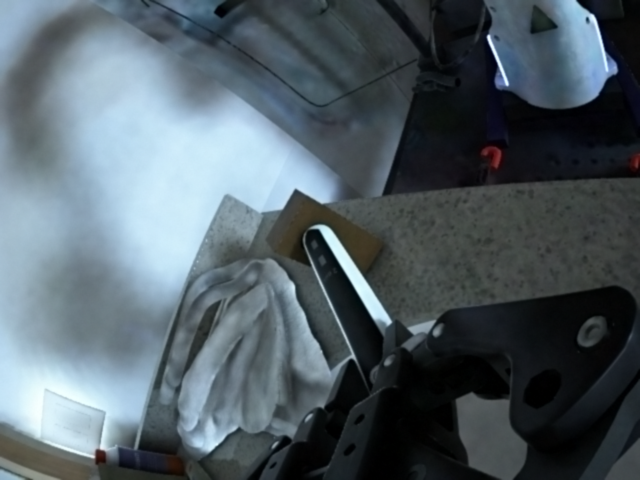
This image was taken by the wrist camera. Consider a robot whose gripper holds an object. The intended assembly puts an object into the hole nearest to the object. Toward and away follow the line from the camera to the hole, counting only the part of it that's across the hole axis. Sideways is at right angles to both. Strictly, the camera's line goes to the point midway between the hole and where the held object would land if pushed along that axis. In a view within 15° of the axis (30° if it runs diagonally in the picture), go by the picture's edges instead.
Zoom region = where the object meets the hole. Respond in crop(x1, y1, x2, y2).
crop(250, 170, 400, 320)
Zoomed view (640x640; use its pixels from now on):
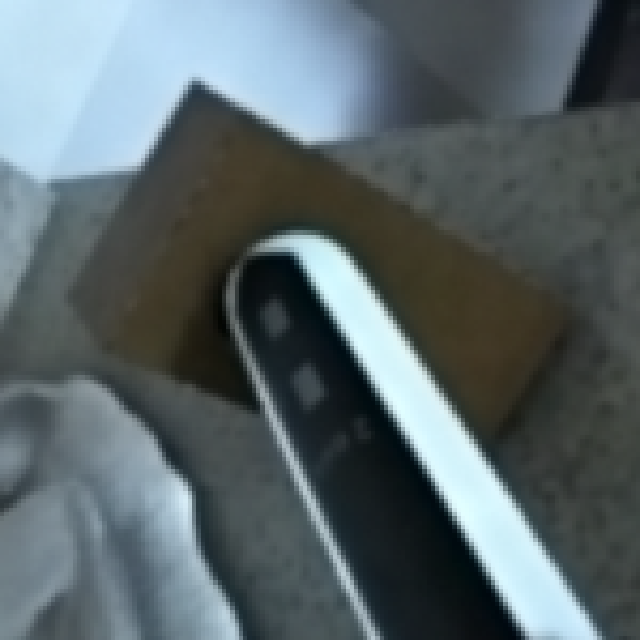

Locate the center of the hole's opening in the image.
[284, 298]

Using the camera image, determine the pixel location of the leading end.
[288, 285]

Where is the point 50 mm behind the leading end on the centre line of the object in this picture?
[381, 460]

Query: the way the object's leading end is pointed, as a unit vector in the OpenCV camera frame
[-0.28, -0.52, 0.81]

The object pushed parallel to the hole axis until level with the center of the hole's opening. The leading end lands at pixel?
[271, 270]

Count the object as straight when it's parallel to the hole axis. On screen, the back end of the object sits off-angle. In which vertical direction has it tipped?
Down

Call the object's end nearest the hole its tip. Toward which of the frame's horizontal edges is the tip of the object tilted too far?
Toward the top edge

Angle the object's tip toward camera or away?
toward

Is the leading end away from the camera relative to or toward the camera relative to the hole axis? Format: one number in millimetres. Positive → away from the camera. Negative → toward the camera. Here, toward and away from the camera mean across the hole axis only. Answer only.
-6

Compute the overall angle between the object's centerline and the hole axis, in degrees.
12°
